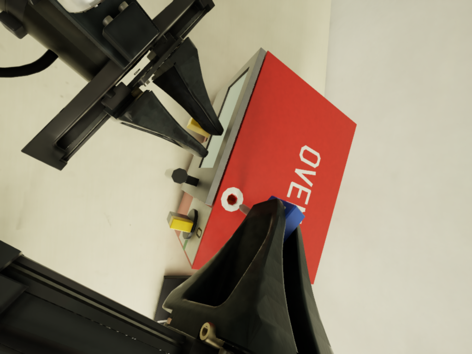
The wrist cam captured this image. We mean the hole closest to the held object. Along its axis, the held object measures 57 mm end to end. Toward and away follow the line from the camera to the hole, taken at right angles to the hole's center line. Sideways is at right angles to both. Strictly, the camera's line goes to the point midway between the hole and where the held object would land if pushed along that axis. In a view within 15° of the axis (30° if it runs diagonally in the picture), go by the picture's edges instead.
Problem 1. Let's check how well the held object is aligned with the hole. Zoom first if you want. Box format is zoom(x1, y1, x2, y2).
zoom(200, 160, 300, 260)
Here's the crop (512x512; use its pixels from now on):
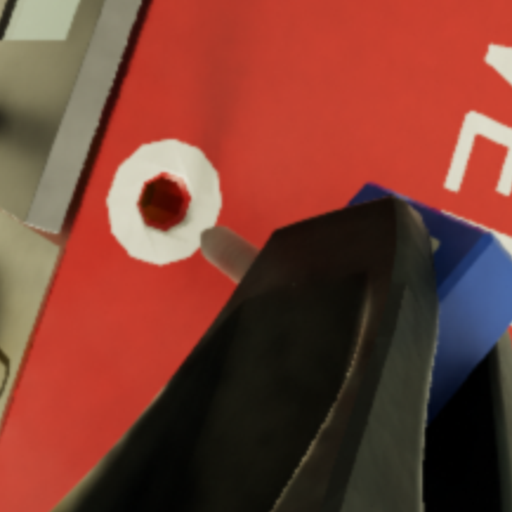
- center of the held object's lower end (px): (205,234)
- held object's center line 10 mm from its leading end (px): (231,253)
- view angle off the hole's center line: 27°
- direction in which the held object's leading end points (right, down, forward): [-0.37, -0.14, 0.92]
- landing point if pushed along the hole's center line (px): (197,231)
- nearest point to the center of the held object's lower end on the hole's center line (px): (174,204)
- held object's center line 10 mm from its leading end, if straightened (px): (235,247)

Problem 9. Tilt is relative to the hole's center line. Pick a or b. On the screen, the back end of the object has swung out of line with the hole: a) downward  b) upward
a

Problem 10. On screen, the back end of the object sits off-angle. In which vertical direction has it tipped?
Down

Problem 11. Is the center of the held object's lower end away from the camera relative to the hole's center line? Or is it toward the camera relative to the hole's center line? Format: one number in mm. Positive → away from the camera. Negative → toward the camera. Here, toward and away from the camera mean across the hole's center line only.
7
